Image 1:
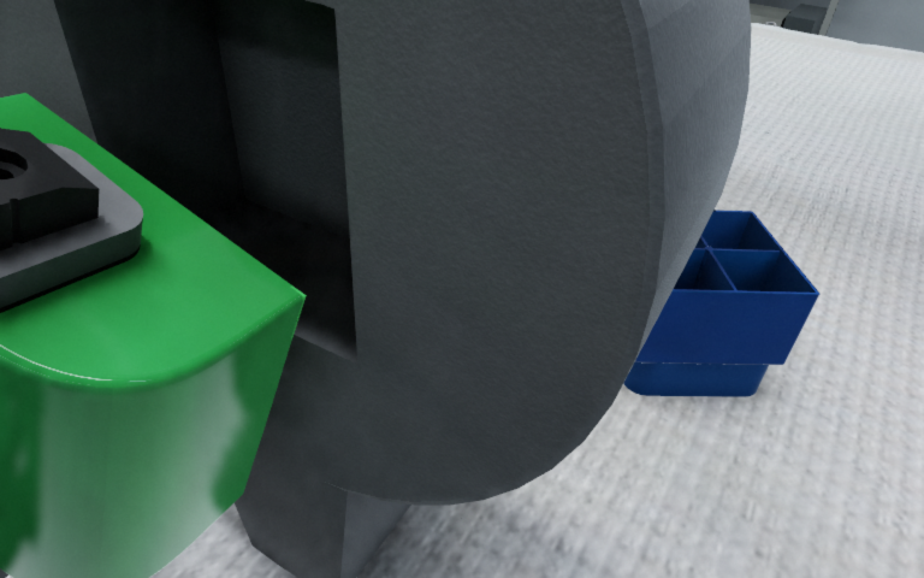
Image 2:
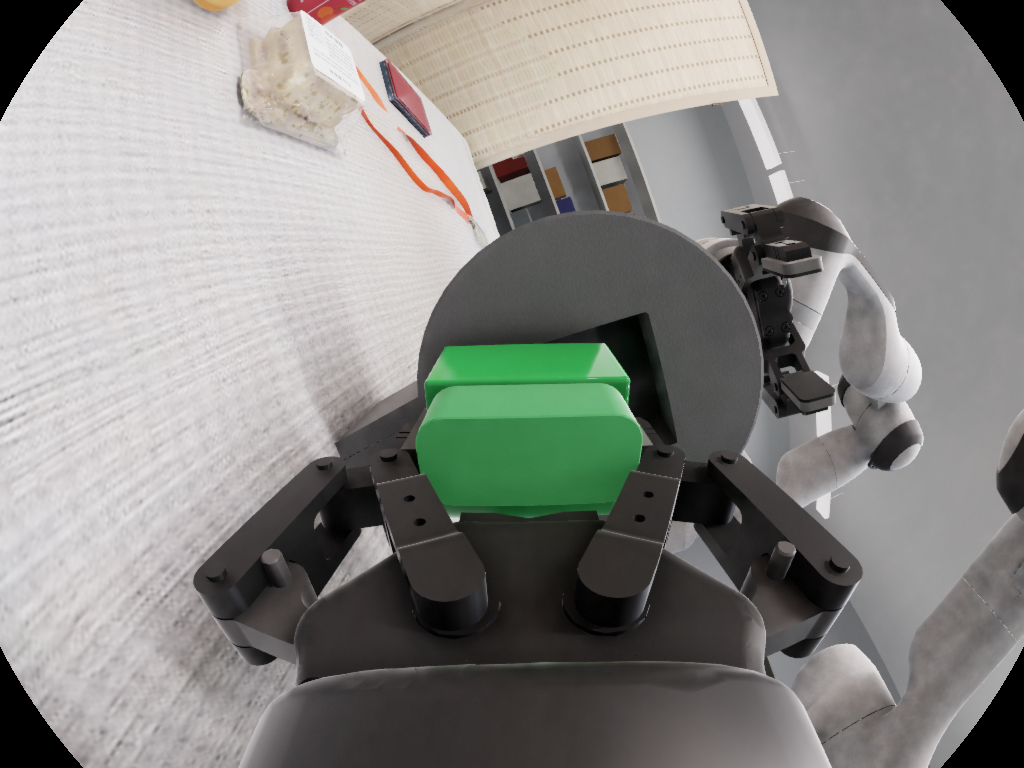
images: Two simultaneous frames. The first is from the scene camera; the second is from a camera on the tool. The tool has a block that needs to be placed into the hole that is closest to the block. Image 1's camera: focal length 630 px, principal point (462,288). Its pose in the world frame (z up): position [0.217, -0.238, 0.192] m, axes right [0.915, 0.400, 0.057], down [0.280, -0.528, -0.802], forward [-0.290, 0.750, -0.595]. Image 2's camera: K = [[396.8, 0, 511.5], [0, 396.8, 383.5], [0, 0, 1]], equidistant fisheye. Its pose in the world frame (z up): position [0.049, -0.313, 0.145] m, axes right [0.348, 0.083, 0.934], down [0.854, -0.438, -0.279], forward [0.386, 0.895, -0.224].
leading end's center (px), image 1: (144,317)
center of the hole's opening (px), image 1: (206,166)
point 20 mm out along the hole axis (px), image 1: (107,211)
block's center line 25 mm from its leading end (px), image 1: (18,389)
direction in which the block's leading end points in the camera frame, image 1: [0.44, -0.44, 0.79]
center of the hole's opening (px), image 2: (595,401)
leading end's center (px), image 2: (526,418)
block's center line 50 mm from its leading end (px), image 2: (529,492)
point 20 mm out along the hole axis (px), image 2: (599,421)
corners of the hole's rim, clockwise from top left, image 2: (502,356), (647,311), (678,442), (548,478)
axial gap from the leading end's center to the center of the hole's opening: 15.2 mm
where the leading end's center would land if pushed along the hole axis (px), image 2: (529,404)
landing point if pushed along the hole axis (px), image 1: (205,279)
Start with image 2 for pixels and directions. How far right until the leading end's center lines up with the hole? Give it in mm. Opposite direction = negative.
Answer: 29.4
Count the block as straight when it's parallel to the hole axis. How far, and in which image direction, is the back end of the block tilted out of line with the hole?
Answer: 6° to the right
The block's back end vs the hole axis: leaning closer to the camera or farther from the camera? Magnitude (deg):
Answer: farther, 2°
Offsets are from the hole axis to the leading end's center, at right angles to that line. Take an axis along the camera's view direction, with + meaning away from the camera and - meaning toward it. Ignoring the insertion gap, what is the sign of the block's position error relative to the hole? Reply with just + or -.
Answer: +
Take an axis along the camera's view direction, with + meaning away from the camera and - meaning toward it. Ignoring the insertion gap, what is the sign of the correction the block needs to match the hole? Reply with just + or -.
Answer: -
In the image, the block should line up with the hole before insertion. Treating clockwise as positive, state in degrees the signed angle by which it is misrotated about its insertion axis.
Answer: +19°
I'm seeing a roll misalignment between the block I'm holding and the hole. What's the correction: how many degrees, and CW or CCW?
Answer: 19° CCW
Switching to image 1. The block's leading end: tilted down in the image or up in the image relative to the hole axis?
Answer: down
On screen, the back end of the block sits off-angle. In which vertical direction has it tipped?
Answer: Up
